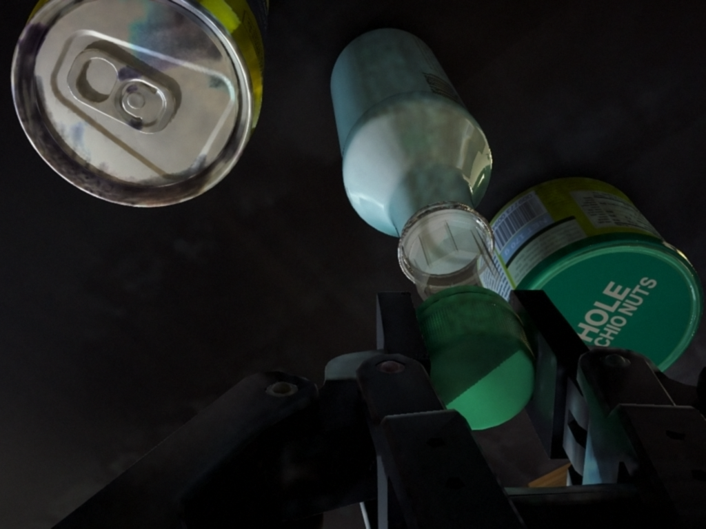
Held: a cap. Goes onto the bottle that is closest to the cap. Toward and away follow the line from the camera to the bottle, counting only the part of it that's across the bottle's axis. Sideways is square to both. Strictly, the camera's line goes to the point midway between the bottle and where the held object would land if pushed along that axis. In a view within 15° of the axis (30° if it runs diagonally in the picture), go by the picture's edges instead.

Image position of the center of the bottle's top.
(459, 285)

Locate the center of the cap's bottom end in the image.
(462, 333)

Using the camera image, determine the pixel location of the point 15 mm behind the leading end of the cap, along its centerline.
(474, 372)

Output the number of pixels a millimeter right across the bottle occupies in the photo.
4.1

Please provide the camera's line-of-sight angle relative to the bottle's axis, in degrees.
35.7°

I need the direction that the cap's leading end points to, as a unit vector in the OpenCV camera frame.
[-0.03, -0.45, 0.89]

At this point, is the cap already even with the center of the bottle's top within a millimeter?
No

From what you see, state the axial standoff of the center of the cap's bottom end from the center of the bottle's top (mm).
20.6 mm

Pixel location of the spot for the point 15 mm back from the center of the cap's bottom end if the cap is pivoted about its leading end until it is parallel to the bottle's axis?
(477, 377)

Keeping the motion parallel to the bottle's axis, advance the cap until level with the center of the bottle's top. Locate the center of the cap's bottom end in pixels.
(445, 283)

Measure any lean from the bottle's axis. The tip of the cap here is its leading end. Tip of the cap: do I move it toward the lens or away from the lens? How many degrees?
Toward the lens, 5.9°

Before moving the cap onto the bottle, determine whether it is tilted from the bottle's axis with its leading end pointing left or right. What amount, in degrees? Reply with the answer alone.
Right, 0.8°

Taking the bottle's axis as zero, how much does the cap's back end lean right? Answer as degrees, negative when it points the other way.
-0.8

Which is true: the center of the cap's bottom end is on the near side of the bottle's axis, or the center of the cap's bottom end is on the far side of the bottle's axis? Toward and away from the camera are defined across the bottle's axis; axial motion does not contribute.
Near side
